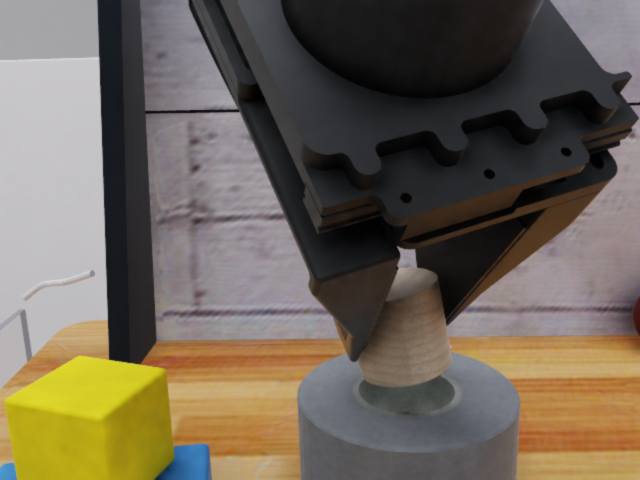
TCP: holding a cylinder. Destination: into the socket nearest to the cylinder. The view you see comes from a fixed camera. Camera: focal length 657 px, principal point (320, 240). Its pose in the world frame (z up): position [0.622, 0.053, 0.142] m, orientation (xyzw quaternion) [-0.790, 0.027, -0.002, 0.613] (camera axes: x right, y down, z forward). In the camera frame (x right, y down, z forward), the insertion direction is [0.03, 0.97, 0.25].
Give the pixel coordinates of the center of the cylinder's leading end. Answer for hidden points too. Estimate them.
(405, 364)
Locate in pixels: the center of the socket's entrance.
(406, 389)
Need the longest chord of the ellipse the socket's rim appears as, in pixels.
96
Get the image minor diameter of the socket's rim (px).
45
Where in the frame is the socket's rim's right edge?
(454, 391)
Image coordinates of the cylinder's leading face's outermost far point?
(405, 345)
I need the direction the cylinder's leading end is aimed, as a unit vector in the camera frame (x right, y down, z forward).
[0.21, 0.95, 0.24]
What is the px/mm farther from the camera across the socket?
1.4
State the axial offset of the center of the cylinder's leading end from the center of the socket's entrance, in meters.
0.0092
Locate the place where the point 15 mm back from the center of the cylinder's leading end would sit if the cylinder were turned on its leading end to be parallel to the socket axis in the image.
(406, 322)
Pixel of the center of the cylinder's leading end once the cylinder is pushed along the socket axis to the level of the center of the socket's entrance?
(405, 390)
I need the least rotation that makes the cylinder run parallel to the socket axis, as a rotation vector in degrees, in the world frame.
[1, 10, 0]
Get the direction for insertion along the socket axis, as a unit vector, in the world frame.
[0.00, 0.00, -1.00]
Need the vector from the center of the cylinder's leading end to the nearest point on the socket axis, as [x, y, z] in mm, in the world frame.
[0.2, 0.4, 0.0]
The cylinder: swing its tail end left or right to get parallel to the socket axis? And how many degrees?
10° right
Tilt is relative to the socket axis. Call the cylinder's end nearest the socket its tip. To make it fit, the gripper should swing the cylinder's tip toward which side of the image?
Left
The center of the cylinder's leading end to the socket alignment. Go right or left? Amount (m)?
0.0002 m right
